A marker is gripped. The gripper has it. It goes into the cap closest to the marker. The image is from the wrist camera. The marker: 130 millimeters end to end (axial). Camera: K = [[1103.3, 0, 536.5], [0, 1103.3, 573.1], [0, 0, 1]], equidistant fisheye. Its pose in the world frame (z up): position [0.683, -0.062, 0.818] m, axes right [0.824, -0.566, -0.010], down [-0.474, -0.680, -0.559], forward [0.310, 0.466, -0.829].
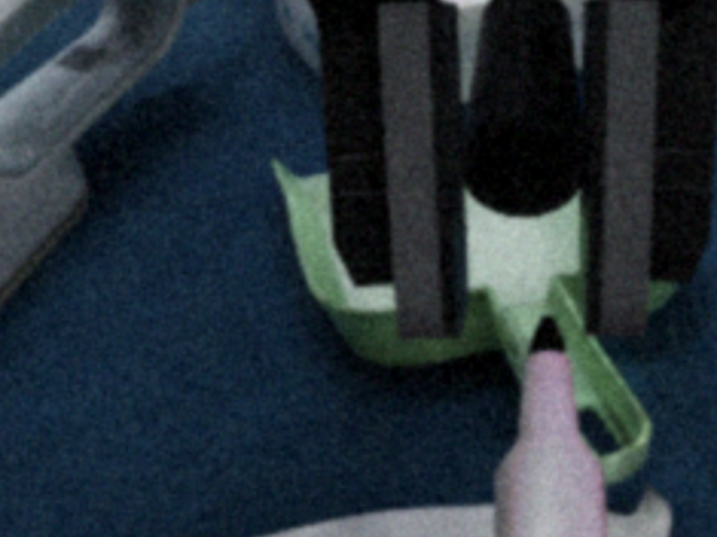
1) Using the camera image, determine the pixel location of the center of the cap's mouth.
[523, 169]
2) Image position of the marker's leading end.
[546, 319]
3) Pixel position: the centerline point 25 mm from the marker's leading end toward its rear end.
[550, 518]
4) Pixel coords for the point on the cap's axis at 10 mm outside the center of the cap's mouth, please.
[522, 215]
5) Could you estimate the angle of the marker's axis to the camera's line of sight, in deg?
56°
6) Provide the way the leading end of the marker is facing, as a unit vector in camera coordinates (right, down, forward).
[-0.01, -0.93, 0.35]
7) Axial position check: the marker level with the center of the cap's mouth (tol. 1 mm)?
no
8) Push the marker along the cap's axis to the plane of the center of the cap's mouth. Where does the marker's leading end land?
[545, 205]
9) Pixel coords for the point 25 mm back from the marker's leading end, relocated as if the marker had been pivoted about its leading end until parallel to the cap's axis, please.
[548, 485]
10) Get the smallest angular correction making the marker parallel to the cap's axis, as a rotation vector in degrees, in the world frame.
[-12, 8, -1]
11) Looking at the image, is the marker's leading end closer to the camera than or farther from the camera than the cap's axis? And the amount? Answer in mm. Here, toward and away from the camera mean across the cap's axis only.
farther, 5.7 mm
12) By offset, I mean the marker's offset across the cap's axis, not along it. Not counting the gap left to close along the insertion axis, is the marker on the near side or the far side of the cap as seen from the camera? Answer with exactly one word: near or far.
far
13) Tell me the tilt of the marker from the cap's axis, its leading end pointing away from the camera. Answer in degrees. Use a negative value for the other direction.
-14
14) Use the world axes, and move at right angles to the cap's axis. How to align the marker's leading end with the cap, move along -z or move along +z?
+z
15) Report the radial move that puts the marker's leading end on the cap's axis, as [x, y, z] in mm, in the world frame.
[-2.2, 1.7, 5.8]
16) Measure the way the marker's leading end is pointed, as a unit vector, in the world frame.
[0.54, 0.81, 0.23]
